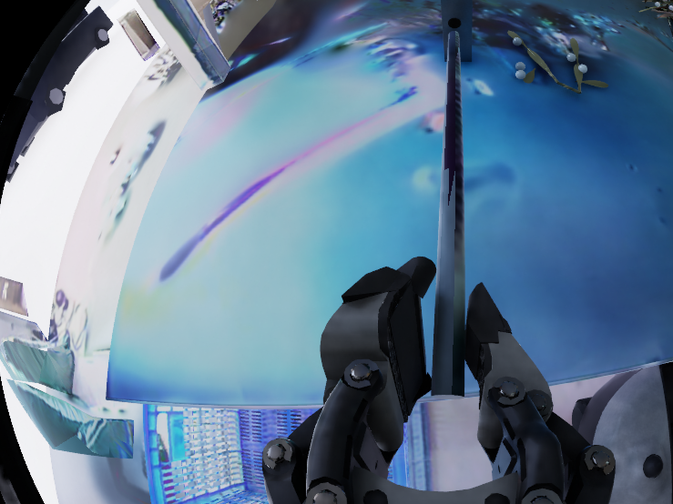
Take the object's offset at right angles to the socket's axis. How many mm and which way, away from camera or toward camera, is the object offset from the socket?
7.6 mm away from the camera.
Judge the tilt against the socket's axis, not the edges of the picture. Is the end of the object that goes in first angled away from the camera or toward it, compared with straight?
away
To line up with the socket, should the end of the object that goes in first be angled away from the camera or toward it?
toward
